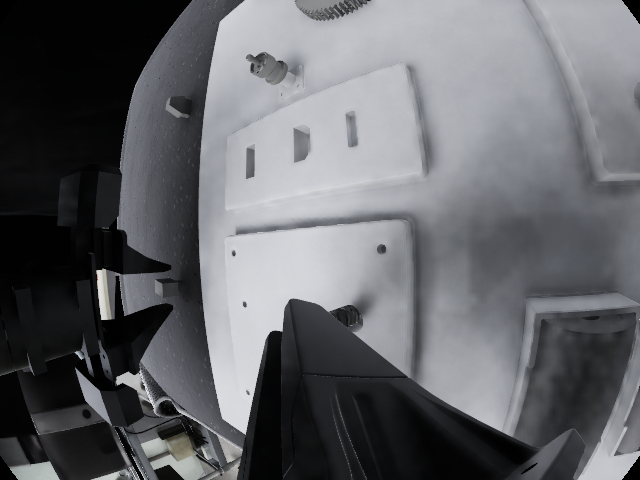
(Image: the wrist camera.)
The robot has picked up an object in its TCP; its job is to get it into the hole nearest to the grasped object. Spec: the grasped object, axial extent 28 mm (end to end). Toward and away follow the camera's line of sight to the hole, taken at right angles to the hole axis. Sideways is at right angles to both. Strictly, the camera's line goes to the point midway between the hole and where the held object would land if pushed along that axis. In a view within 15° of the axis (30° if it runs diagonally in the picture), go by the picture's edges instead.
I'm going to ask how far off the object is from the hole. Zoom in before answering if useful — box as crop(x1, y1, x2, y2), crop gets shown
crop(320, 260, 420, 360)
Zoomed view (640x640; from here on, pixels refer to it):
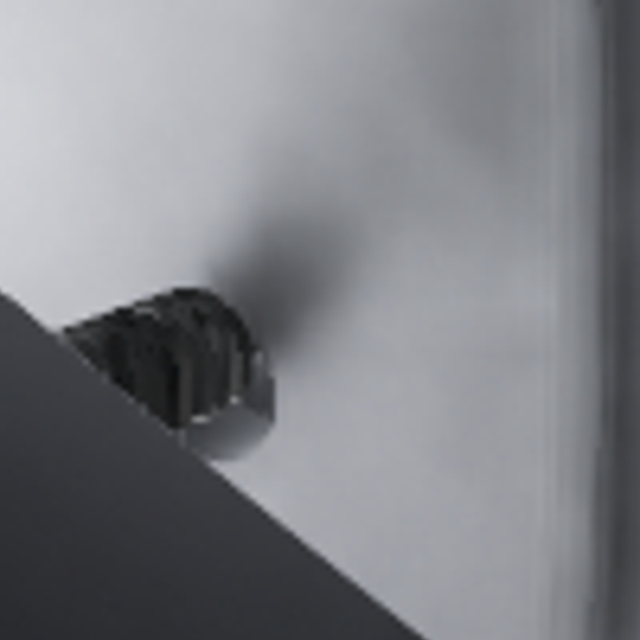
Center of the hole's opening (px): [211, 394]
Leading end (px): [198, 349]
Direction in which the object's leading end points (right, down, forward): [0.64, 0.00, 0.77]
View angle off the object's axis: 36.0°

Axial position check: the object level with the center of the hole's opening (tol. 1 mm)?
No
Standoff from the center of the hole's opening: 3 mm
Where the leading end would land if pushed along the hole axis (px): [222, 337]
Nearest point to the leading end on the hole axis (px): [186, 407]

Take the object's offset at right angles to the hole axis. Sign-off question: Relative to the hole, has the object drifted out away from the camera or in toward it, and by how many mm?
In toward the camera, 3 mm

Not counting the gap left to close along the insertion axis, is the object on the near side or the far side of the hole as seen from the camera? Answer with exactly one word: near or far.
near
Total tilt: 3.6°
